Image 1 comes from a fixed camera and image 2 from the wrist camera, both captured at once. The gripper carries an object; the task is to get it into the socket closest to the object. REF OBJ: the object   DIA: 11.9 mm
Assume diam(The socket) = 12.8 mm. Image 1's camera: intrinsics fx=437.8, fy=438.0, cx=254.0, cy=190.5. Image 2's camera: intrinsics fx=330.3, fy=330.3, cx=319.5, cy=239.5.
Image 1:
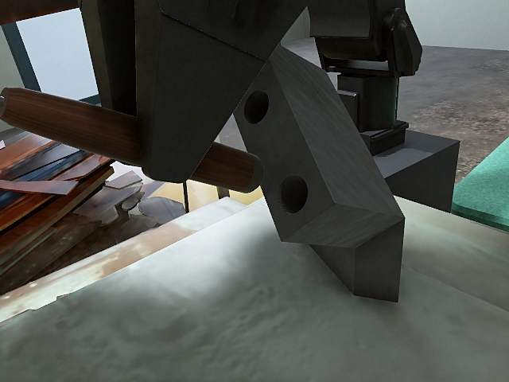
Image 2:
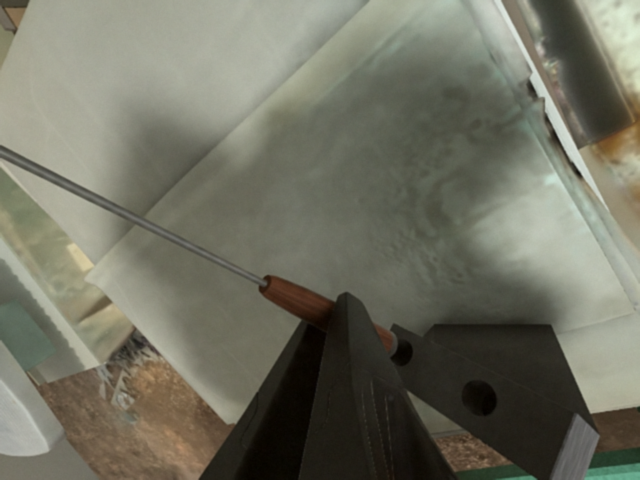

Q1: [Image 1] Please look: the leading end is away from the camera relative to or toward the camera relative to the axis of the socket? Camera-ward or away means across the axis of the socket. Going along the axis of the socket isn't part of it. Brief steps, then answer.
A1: Image 1: leading end at (252, 175), socket at (292, 194)
Image 2: leading end at (387, 345), socket at (400, 352)
Let g be the gap along the axis, d the offset away from image 1's camera, and s the offset downward in image 1
s ≈ -3.2 mm
In image 1 it looks 12.8 mm out along the axis: 0.65 g + 0.76 d + 0.01 s = 12.8
In image 2 it looks 5.8 mm out along the axis: 0.55 g - 0.56 d + 0.62 s = 5.8
Solving: g = 16.8 mm, d = 2.6 mm
Answer: Away
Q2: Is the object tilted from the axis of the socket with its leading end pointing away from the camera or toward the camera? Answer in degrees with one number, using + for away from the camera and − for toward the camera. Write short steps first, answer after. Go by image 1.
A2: Leading end at (252, 175)
50 mm back along its center line: (100, 130)
If it were straight, that would be at (96, 138)
The difference has a component of 2.6 px toward the camera
At about 1.95 px/mm, that's 2.6 / 1.95 = 1.3 mm
Its tail end leans asin(1.3 / 50) = 1° that way, so its leading end points away from the camera
Answer: 1
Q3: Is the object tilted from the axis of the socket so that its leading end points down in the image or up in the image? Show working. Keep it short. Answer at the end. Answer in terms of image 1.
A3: Leading end at (252, 175)
50 mm back along its center line: (100, 130)
If it were straight, that would be at (96, 138)
The difference has a component of 8.1 px up in the image
At about 4.5 px/mm, that's 8.1 / 4.5 = 1.8 mm
Its tail end leans asin(1.8 / 50) = 2° that way, so its leading end points down in the image
Answer: Down
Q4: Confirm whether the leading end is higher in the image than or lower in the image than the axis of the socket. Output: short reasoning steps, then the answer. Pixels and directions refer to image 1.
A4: Leading end at (252, 175), socket at (292, 194)
Gap along the axis ≈ 16.8 mm
Pushed straight in, it lands at (288, 183)
Its miss has a component of 9.9 px up in the image
Scale that way ≈ 3.05 px/mm
Offset = 9.9 / 3.05 = 3.2 mm
Answer: Higher
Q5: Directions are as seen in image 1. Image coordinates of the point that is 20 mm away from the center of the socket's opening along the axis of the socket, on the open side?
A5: (248, 185)
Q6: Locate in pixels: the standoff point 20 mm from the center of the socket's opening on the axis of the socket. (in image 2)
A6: (377, 338)
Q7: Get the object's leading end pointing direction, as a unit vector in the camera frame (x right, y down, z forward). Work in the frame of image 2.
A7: [0.66, 0.46, 0.59]
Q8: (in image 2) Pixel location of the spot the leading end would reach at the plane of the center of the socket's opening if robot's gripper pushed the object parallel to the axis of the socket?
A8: (407, 357)
